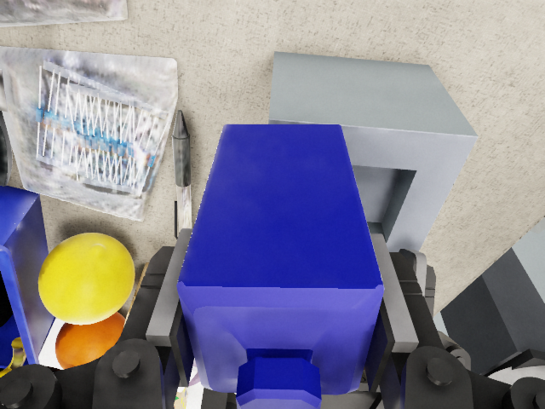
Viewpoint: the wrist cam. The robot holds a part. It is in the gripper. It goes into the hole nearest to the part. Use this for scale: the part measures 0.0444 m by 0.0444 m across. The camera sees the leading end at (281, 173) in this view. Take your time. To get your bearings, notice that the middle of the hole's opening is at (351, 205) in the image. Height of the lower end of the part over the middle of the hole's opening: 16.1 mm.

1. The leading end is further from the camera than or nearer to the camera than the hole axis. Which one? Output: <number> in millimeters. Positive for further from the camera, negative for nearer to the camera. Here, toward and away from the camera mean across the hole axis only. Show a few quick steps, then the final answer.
Leading end at (281, 173), hole at (351, 205)
Gap along the axis ≈ 16.1 mm
Pushed straight in, it lands at (282, 151)
Its miss has a component of 61.6 px nearer to the camera
Scale that way ≈ 1.67 px/mm
Offset = 61.6 / 1.67 = 36.9 mm
=> -36.9
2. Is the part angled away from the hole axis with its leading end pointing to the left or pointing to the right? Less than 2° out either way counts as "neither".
neither
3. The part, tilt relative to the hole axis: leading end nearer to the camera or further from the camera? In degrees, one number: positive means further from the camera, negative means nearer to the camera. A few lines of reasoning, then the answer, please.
Leading end at (281, 173)
50 mm back along its center line: (280, 263)
If it were straight, that would be at (280, 271)
The difference has a component of 8.0 px nearer to the camera
At about 2.1 px/mm, that's 8.0 / 2.1 = 3.8 mm
Its tail end leans asin(3.8 / 50) = 4° that way, so its leading end points further from the camera
=> 4
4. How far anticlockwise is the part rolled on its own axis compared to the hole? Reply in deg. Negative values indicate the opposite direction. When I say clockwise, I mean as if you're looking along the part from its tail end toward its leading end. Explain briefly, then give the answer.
Across its leading end, its midline runs from (227, 172) to (336, 173)
Matched to the hole, that would run from (227, 168) to (335, 177)
So it's rolled about 5° anticlockwise
=> 5
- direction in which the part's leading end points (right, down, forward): [0.03, -0.61, 0.79]
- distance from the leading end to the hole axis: 47.0 mm
